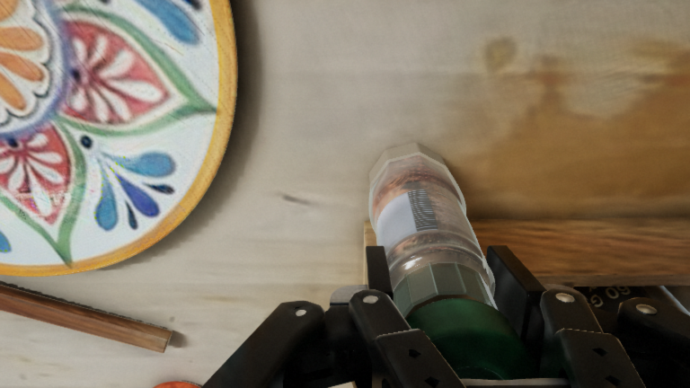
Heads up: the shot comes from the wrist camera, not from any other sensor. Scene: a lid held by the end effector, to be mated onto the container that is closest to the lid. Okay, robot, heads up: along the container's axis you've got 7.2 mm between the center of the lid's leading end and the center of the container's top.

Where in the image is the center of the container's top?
(448, 331)
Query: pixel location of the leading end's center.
(453, 352)
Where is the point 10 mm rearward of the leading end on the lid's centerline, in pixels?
(460, 375)
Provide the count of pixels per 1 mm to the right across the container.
3.1
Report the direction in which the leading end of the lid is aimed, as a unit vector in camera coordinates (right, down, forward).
[0.02, -0.33, 0.94]
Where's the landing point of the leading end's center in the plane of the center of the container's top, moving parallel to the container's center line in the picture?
(448, 334)
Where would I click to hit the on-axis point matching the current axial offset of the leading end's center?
(452, 348)
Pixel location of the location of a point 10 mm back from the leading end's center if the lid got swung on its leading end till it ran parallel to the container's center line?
(460, 379)
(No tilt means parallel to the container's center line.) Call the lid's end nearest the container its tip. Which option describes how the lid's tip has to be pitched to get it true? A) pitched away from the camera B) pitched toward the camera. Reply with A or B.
B
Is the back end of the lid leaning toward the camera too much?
Yes
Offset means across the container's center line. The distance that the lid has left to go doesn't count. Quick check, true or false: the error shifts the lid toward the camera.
False
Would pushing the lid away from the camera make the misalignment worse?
Yes
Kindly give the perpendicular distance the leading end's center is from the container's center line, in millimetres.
1.8
